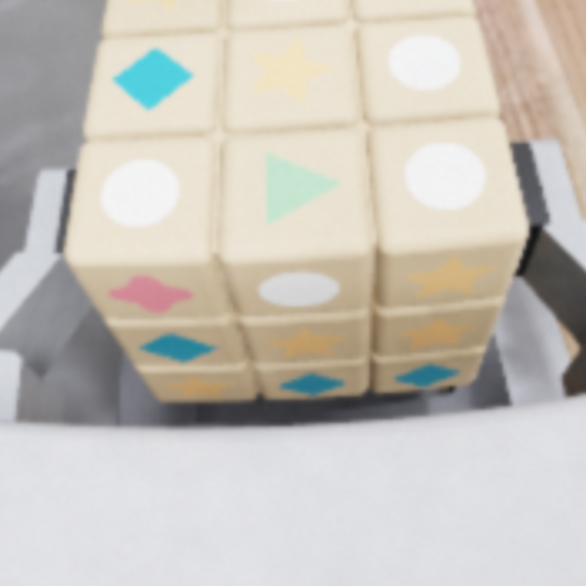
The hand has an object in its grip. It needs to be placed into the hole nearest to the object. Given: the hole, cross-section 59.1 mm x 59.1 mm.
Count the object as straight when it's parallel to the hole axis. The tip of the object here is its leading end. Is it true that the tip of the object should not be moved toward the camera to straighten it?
No
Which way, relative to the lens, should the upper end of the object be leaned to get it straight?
Away from the lens
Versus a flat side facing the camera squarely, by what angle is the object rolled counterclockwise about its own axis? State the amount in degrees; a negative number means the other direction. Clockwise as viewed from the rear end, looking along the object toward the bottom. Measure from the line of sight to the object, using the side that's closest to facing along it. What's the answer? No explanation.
-3
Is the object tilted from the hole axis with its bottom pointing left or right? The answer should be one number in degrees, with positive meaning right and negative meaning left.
-2
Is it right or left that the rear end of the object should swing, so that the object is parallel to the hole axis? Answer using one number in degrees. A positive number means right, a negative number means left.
-2
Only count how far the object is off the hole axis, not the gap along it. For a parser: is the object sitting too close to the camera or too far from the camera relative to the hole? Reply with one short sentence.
It is too close to the camera.
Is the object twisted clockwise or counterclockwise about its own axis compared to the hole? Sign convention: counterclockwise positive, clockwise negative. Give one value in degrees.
-3
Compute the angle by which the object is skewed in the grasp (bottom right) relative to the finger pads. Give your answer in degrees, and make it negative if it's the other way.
0
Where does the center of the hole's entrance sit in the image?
(309, 296)
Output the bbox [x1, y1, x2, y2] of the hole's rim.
[184, 180, 458, 424]
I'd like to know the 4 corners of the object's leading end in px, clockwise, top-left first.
(171, 151), (433, 136), (474, 386), (156, 403)
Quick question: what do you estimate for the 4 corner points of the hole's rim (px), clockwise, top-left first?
(184, 207), (413, 180), (458, 393), (185, 424)
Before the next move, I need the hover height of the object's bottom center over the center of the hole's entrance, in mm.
35
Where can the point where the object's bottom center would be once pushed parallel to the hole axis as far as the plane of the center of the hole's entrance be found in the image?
(321, 337)
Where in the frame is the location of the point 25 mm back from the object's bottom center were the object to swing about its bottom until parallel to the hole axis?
(295, 188)
